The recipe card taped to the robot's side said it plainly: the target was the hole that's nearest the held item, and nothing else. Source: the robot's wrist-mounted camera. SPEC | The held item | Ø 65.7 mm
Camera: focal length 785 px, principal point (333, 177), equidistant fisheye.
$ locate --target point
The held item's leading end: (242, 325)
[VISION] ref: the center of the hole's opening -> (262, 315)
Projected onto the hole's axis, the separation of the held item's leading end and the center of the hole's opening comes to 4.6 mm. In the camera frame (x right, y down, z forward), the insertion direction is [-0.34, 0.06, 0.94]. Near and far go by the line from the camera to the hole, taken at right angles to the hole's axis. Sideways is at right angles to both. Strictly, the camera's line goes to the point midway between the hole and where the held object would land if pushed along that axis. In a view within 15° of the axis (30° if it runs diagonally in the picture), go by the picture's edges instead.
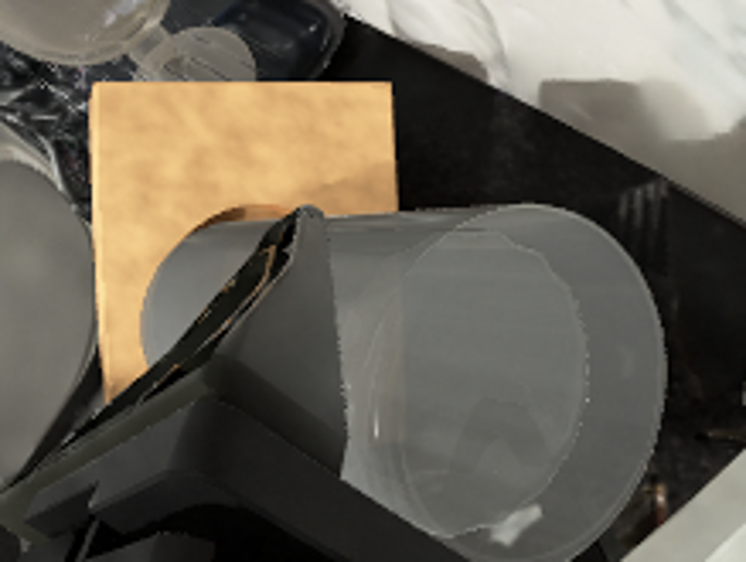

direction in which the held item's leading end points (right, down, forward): [-0.43, 0.08, 0.90]
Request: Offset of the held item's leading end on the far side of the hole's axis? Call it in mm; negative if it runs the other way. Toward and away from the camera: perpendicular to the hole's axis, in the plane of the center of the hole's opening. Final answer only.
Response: -5.9
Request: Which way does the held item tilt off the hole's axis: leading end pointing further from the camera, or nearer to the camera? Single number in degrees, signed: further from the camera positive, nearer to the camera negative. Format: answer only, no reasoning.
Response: -4
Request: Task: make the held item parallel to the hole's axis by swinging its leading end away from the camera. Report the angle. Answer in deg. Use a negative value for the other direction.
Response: 4
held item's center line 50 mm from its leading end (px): (305, 342)
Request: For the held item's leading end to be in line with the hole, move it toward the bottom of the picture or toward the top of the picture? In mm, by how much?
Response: up, 5.8 mm
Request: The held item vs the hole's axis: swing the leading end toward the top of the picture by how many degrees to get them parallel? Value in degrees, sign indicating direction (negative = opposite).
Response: 4
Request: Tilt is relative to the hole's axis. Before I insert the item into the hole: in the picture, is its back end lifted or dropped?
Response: Lifted
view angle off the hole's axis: 16°
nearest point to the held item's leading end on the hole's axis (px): (266, 316)
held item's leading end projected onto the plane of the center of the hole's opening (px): (238, 323)
